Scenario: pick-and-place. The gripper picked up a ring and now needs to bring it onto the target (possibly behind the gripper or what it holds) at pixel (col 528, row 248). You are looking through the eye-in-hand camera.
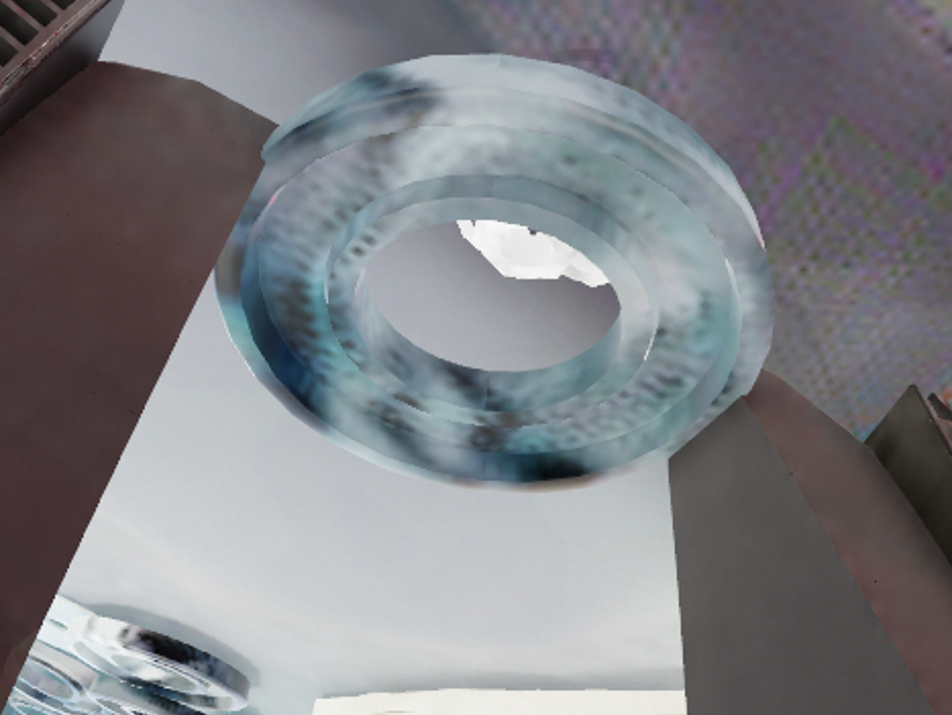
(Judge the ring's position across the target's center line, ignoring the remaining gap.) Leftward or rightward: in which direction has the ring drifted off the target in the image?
Leftward
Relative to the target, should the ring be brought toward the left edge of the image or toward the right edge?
It should be brought toward the right edge.
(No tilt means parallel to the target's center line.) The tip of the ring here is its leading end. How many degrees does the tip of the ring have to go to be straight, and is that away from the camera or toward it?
5°, toward the camera
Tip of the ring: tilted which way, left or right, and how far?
3° to the left
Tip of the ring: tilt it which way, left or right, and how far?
3° to the right
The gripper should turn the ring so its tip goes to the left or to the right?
So the tip goes to the right.
